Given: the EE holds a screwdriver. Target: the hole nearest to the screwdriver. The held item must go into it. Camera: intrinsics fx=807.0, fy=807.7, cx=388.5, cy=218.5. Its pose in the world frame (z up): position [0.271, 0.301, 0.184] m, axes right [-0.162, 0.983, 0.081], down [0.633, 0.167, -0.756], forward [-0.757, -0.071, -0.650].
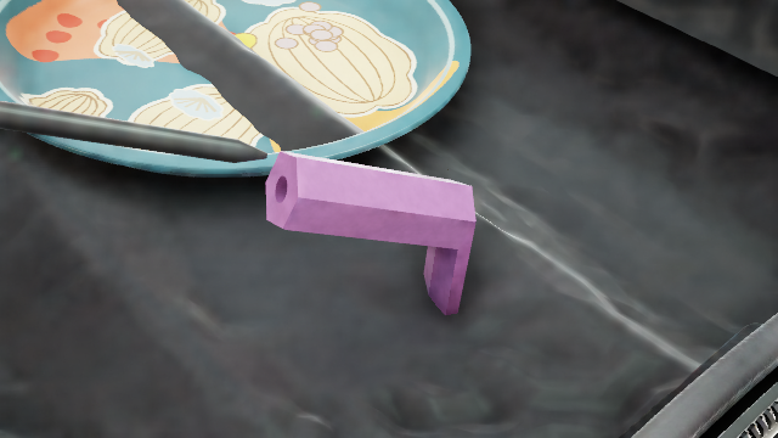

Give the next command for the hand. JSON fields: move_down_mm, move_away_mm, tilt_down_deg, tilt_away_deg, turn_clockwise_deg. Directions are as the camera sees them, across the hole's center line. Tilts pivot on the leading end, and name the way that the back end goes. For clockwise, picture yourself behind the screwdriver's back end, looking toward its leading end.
{"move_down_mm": 6.9, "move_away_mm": -3.2, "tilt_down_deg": 0, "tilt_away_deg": -5, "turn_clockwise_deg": 0}
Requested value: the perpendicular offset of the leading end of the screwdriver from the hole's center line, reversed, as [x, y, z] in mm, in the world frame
[6.3, 2.0, -3.7]
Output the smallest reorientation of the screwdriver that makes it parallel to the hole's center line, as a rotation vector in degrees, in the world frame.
[-3, 0, 3]
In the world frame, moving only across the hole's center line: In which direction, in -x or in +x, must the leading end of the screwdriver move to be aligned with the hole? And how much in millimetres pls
+x, 6.3 mm
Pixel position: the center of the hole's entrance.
(281, 189)
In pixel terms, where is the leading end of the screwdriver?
(266, 155)
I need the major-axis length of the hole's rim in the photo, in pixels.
28 px
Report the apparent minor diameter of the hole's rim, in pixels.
12 px
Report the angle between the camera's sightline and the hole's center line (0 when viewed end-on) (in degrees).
66 degrees
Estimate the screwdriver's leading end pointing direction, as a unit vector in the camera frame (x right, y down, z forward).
[0.88, 0.11, 0.46]
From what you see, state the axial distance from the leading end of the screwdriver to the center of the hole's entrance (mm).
3.3 mm
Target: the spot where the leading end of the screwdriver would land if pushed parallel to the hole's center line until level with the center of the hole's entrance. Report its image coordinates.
(279, 158)
